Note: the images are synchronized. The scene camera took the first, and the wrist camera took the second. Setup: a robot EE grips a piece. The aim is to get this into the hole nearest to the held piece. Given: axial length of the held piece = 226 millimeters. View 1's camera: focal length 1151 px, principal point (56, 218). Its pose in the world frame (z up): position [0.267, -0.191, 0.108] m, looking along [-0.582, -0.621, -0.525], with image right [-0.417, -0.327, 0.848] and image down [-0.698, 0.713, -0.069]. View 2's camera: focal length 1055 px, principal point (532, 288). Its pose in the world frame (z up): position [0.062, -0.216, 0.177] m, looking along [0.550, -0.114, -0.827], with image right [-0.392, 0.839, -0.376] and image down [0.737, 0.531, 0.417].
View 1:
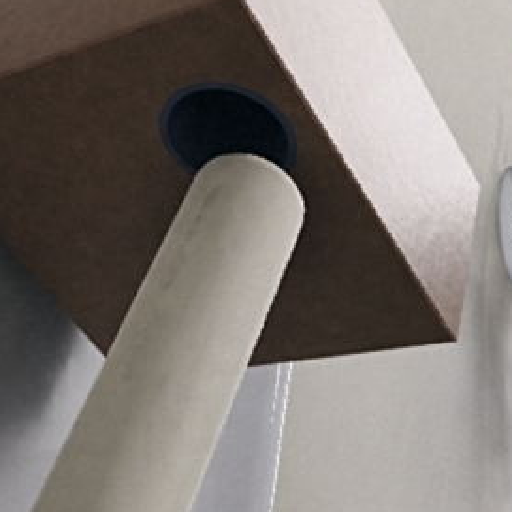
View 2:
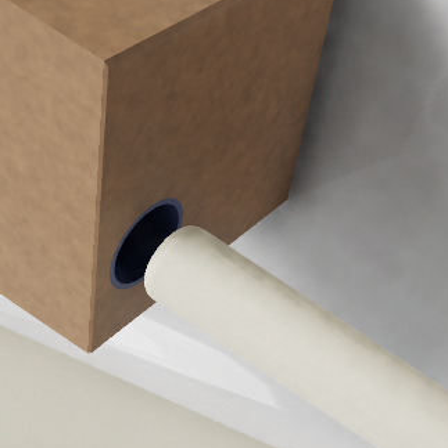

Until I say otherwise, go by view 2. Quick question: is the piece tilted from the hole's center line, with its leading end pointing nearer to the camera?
yes
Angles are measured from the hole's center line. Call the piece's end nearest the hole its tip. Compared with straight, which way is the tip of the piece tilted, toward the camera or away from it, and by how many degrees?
Toward the camera, 5°
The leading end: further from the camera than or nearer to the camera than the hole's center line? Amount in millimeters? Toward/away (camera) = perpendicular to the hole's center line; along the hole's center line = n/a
5.2 mm nearer
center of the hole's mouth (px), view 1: (226, 138)
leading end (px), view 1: (253, 189)
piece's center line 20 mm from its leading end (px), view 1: (201, 306)
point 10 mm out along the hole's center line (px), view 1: (207, 193)
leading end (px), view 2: (165, 255)
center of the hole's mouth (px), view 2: (147, 244)
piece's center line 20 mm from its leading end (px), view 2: (265, 321)
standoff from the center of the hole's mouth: 6.0 mm
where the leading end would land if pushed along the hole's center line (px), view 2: (136, 236)
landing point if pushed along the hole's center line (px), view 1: (263, 156)
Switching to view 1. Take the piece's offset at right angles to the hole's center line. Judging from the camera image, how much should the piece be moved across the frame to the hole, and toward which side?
5.1 mm toward the left
